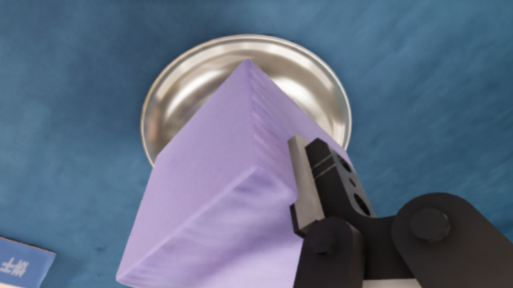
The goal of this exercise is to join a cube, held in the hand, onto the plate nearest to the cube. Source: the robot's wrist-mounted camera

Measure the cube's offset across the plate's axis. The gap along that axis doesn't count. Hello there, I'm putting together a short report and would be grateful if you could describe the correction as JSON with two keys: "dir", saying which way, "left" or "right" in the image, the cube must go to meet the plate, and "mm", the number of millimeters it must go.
{"dir": "left", "mm": 2.3}
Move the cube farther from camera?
Yes
